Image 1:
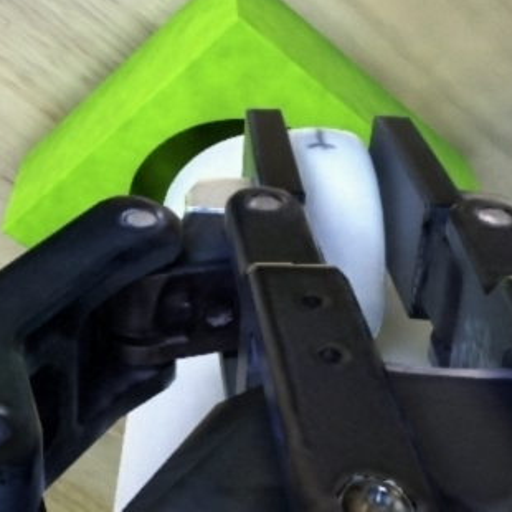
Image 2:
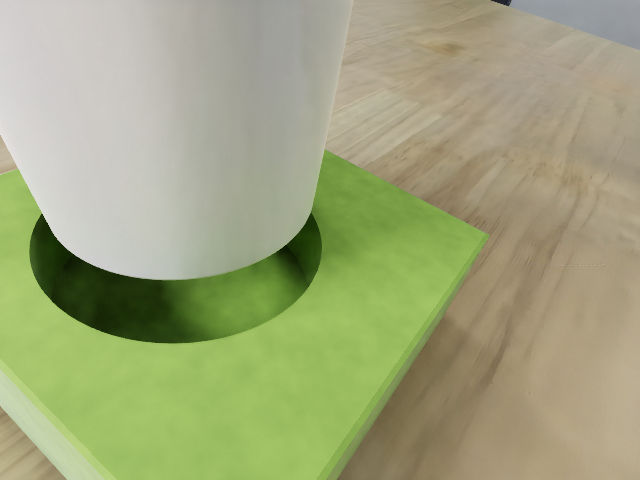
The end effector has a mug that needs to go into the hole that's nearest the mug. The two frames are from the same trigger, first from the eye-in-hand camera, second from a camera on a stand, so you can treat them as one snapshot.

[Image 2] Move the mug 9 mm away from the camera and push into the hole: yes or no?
No. That move goes the wrong way. Tilt the mug's tail end 5 deg right, pivoting on its leading end. Move the mug 9 mm toward the camera. Then guide it straight in.
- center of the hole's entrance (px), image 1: (238,209)
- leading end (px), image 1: (268,220)
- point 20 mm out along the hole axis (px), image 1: (240,253)
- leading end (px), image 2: (189,192)
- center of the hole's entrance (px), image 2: (188,229)
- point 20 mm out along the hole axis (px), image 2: (186,166)
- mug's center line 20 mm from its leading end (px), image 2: (181,126)
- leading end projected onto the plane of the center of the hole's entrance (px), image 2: (189,207)
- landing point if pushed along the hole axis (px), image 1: (267,209)
